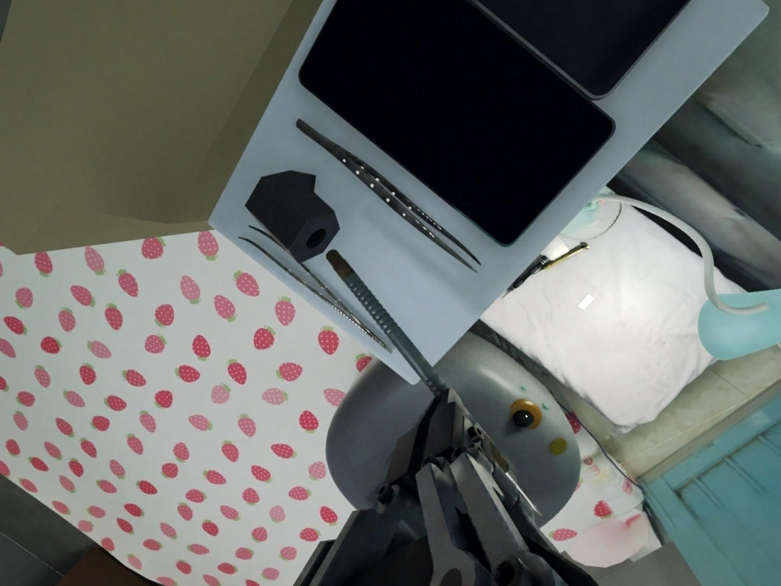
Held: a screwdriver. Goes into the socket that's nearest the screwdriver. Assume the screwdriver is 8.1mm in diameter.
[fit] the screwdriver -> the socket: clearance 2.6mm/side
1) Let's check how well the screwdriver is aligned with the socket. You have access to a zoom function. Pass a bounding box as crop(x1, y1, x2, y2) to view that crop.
crop(290, 210, 390, 310)
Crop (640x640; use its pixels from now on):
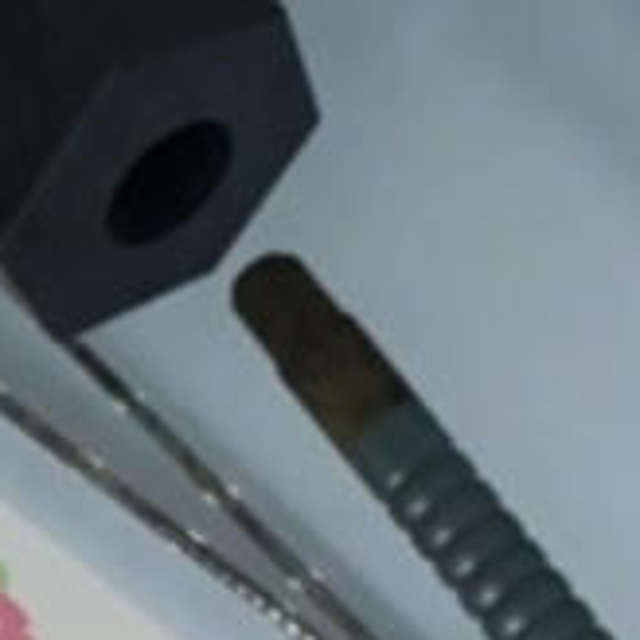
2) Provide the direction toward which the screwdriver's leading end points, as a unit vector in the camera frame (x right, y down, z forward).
[-0.63, -0.76, 0.16]
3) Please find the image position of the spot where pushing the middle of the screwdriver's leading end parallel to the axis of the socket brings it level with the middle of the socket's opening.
[200, 217]
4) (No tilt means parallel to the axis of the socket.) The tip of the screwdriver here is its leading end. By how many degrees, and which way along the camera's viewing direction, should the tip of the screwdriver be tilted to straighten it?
3° away from the camera
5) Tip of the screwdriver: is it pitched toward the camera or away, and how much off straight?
Toward, 3°
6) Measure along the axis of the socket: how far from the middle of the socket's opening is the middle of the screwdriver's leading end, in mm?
7.4 mm
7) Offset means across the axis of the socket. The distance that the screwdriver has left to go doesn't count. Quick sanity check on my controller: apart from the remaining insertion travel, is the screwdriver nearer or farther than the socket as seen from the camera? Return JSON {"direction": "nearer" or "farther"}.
{"direction": "farther"}
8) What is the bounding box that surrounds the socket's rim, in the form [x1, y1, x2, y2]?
[105, 119, 232, 247]
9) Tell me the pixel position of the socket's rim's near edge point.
[140, 155]
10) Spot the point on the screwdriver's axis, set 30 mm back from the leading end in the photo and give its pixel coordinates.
[472, 540]
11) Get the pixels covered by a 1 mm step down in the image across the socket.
12.1
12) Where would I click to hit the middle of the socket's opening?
[170, 184]
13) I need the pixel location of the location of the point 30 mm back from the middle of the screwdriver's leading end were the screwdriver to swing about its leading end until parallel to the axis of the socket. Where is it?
[499, 509]
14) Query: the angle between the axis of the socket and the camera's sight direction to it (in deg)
62°
